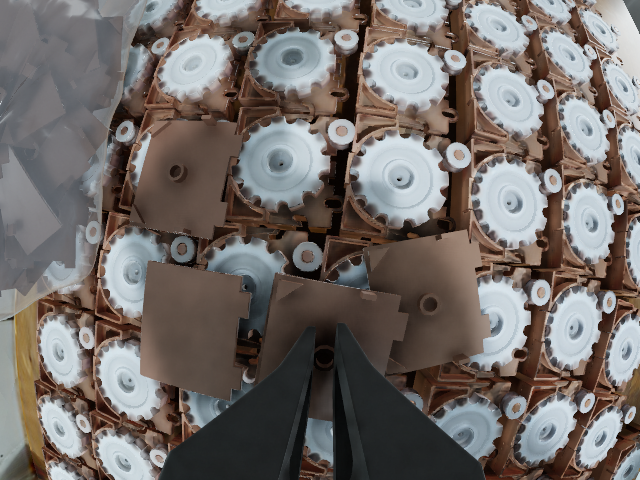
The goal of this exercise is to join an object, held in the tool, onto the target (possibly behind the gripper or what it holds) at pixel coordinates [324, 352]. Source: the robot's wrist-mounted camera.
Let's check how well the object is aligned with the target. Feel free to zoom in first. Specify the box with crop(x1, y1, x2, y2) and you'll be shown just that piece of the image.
crop(190, 170, 500, 480)
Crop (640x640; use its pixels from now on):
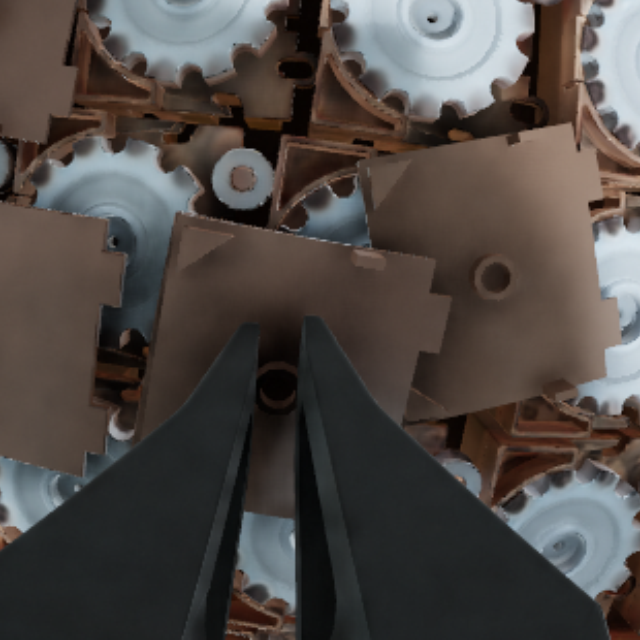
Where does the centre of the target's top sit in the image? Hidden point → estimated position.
(276, 376)
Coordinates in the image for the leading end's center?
(291, 384)
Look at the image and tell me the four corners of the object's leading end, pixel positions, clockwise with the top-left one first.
(179, 212), (456, 262), (390, 526), (135, 484)
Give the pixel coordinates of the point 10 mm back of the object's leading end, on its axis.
(291, 402)
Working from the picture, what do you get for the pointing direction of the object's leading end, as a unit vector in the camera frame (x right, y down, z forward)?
[0.02, 0.04, 1.00]
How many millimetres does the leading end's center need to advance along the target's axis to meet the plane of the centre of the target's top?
Hard to tell when looking along the axis: roughly 0 to 11 mm. A side view would help.
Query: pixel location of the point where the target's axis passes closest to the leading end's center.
(275, 383)
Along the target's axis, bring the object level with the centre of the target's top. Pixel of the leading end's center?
(291, 377)
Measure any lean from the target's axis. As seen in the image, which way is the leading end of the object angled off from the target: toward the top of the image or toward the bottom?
top
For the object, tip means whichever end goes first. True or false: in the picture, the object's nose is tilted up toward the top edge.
True
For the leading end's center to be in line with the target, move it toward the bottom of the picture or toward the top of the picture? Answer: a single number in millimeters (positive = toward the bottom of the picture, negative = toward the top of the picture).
-0.1
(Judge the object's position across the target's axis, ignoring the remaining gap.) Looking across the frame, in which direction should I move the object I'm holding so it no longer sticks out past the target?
To the left.
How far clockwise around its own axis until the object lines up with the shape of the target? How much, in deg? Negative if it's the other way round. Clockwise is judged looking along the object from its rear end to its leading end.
+1
